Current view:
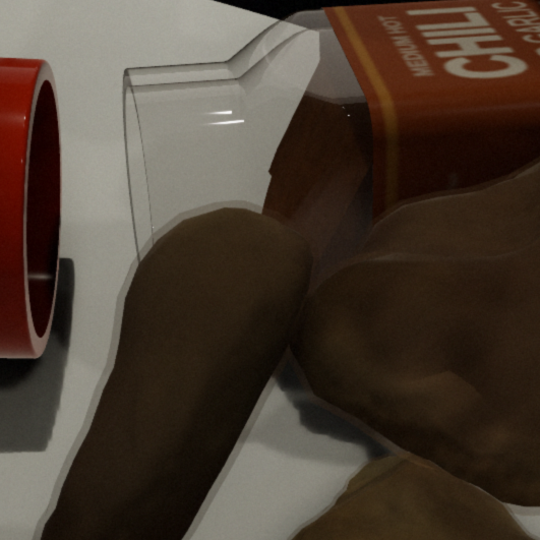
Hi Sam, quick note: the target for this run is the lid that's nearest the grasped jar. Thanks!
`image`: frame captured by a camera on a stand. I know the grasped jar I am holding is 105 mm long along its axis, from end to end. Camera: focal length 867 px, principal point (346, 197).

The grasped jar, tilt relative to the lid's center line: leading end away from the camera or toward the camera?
away
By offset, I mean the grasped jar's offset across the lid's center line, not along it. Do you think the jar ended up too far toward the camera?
Yes
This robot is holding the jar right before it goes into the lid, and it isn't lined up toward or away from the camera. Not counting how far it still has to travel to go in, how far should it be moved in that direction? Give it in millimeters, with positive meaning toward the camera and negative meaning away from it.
-3 mm
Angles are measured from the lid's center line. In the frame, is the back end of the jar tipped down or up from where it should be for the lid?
up
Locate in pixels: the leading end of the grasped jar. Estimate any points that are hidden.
(139, 196)
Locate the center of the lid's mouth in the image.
(44, 208)
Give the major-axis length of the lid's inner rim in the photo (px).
257 px
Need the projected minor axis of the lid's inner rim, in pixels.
32 px
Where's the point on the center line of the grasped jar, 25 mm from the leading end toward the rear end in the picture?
(304, 180)
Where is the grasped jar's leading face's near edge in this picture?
(128, 195)
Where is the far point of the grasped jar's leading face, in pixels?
(147, 196)
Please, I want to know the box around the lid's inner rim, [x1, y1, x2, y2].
[25, 79, 58, 336]
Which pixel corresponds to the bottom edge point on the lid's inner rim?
(40, 337)
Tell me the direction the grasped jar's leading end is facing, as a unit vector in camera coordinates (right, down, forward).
[-0.98, 0.10, -0.16]
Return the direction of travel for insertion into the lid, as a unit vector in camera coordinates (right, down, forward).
[-0.98, -0.03, -0.21]
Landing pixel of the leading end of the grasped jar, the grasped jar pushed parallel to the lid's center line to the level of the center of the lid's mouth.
(41, 193)
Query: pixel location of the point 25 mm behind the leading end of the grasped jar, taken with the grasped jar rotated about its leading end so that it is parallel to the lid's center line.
(303, 200)
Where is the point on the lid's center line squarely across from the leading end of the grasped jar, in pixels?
(139, 210)
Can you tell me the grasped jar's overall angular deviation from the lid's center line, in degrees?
8°
